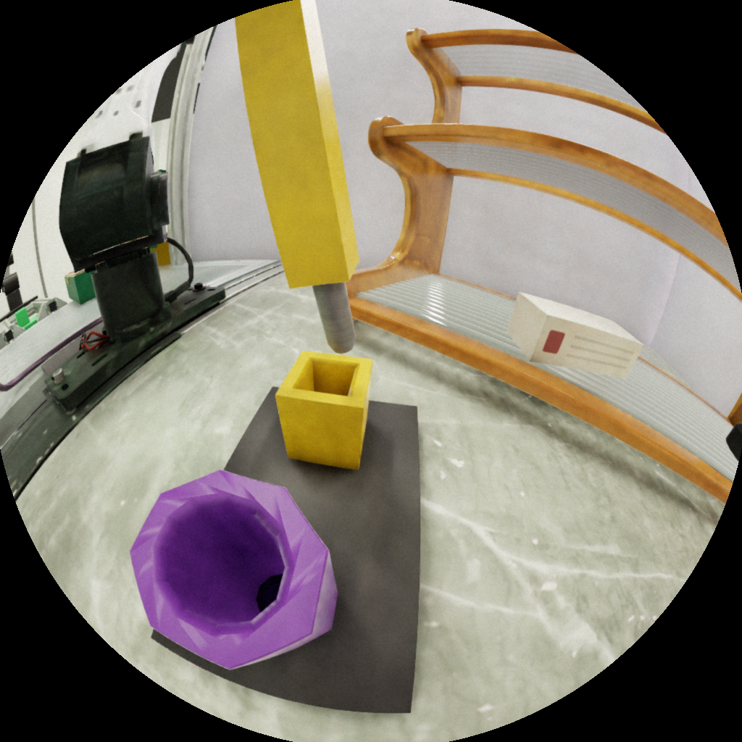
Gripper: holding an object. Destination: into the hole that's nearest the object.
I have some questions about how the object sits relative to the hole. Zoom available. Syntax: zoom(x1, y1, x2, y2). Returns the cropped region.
zoom(240, 270, 450, 480)
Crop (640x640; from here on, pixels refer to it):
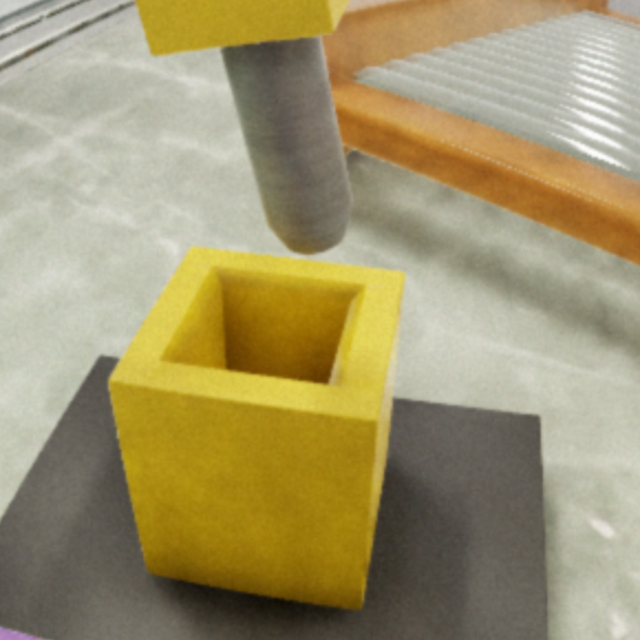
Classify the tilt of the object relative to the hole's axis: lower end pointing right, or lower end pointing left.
right
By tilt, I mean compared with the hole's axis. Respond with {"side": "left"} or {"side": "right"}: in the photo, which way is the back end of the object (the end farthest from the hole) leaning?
{"side": "left"}
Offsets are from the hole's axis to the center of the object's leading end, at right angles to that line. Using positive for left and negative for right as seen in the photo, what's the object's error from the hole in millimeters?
-4.4 mm
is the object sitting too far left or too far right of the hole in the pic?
too far right
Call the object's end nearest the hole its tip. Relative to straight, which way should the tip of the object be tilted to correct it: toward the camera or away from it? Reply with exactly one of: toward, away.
toward
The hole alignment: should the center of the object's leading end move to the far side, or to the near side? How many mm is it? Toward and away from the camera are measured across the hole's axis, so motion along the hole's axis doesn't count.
far side, 3.8 mm
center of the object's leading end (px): (315, 237)
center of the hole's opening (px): (269, 319)
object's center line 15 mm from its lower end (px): (281, 90)
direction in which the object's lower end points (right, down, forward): [0.13, 0.75, 0.65]
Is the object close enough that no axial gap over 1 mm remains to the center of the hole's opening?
no
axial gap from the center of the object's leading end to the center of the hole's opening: 11.9 mm
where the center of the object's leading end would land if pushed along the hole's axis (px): (312, 342)
